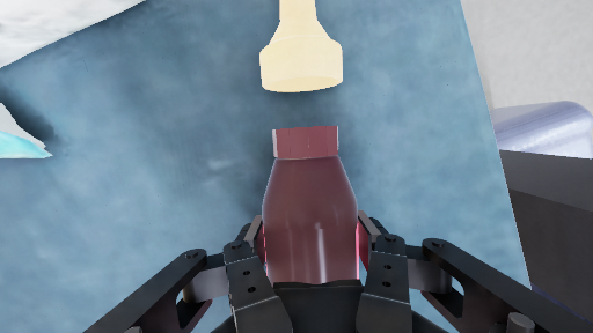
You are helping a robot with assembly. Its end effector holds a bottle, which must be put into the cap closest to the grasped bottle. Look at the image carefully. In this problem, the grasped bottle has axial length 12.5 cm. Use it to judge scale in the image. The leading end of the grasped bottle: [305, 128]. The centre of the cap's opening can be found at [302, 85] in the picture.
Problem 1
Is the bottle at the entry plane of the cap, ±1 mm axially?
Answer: No

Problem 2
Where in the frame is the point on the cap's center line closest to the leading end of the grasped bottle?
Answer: [305, 128]

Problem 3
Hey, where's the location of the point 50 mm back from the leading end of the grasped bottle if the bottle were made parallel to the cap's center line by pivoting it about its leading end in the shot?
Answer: [310, 211]

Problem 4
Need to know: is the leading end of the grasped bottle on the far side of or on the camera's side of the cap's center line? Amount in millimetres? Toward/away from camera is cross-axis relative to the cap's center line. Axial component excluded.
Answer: Hard to tell from this view: somewhere between 9.0 mm to the camera's side and 5.0 mm to the far side. A closer look or another angle would help.

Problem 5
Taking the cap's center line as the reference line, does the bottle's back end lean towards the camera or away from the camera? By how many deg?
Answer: Towards, 1°

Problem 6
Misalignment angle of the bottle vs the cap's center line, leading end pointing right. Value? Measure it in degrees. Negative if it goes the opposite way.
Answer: 1
